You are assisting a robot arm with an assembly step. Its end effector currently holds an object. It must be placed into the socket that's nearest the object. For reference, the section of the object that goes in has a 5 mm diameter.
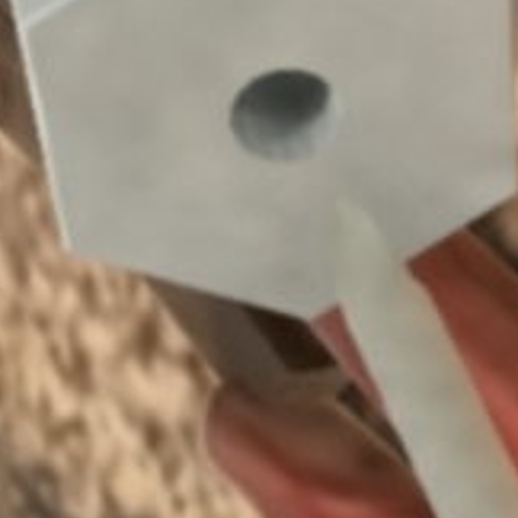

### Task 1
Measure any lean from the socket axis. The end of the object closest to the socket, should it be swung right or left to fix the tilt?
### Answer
It should be swung right.
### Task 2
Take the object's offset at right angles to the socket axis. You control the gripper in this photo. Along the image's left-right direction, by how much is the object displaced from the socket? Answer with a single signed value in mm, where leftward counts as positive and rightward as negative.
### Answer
-1.3 mm
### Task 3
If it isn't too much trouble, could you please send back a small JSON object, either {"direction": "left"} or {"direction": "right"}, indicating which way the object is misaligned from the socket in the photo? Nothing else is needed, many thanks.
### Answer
{"direction": "right"}
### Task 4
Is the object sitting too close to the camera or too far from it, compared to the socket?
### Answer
Too far
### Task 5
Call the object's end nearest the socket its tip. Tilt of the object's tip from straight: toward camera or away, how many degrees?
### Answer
Toward, 4°
